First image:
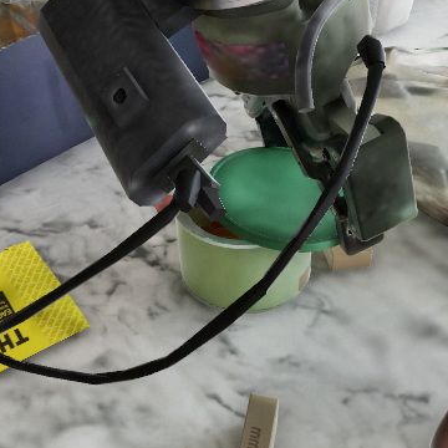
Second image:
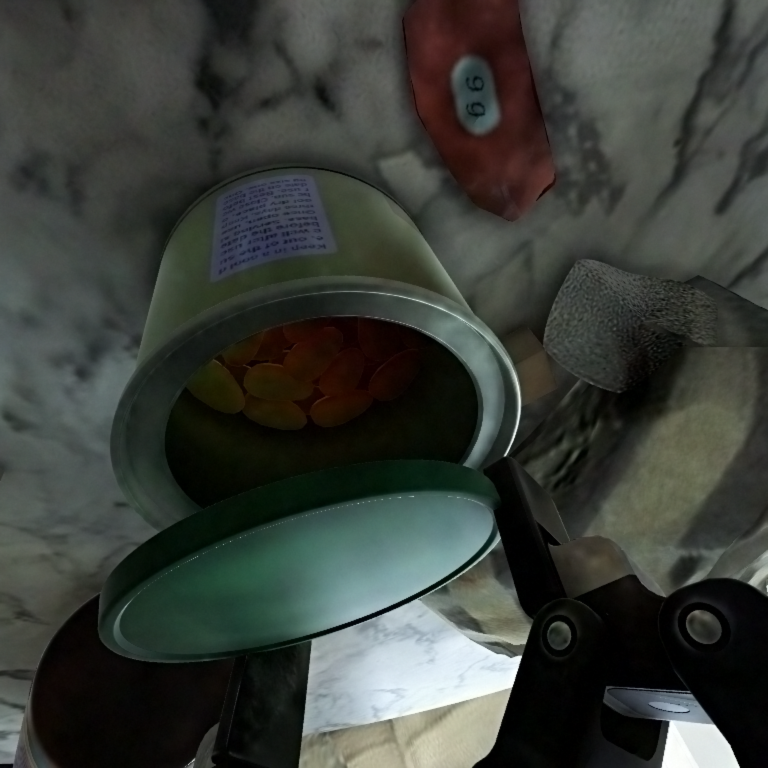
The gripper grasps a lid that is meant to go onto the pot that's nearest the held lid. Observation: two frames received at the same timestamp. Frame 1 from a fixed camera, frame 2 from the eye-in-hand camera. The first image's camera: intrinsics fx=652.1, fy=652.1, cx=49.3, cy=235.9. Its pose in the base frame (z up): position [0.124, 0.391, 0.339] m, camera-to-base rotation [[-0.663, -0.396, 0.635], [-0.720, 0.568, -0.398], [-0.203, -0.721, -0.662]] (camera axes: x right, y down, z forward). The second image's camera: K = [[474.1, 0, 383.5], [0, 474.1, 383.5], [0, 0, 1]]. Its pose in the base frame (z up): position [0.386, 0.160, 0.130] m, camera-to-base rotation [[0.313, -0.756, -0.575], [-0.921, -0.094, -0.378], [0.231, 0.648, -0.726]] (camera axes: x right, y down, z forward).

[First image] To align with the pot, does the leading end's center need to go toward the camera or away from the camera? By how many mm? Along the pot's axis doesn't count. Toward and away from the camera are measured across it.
12.9 mm away

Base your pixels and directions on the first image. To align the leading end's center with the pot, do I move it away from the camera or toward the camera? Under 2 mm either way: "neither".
away

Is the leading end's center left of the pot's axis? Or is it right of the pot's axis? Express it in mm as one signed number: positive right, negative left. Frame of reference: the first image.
+22.2

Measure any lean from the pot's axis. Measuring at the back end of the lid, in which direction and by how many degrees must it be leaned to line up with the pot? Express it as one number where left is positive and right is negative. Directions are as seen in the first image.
+10°

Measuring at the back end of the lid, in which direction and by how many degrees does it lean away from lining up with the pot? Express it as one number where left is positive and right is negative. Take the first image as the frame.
-10°
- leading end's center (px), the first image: (281, 199)
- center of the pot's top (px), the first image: (243, 197)
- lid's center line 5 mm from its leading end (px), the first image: (283, 192)
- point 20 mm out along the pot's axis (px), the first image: (242, 172)
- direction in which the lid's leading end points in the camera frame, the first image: [0.02, 0.72, 0.69]
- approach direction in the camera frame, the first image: [0.20, 0.72, 0.66]
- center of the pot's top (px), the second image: (335, 460)
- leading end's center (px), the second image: (320, 564)
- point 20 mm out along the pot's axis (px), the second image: (352, 542)
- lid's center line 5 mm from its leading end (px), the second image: (324, 585)
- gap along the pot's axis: 9.5 mm
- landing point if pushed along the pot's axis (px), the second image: (315, 529)
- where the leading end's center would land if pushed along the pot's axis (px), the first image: (280, 211)

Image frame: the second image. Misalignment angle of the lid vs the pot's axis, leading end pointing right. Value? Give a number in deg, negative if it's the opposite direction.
-4

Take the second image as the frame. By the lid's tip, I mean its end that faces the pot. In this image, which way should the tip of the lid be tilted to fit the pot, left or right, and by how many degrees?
Right, 4 degrees
